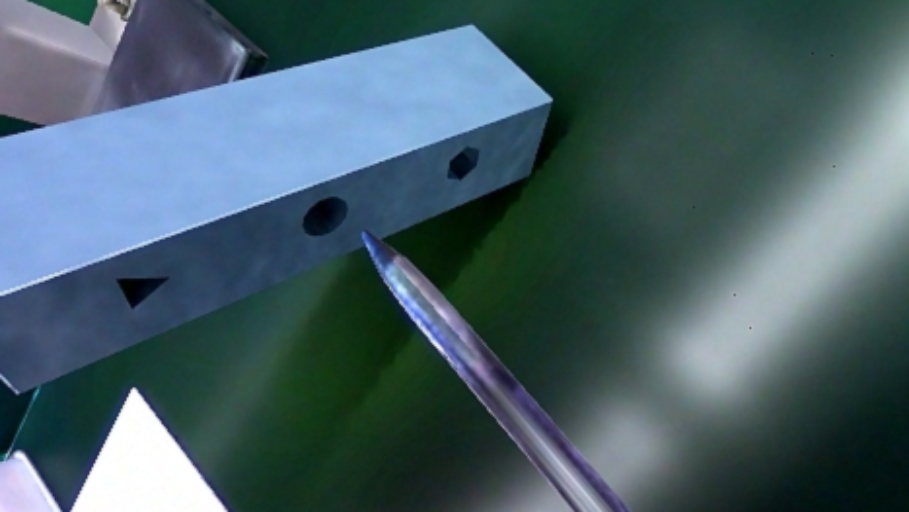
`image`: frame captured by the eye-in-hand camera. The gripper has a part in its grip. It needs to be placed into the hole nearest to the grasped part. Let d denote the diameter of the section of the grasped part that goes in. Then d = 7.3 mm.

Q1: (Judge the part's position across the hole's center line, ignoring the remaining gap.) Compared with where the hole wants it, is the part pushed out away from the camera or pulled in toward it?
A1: Pulled in
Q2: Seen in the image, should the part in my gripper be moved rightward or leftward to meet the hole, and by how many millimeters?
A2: Leftward, 5 mm
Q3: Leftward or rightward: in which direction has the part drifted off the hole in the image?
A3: Rightward
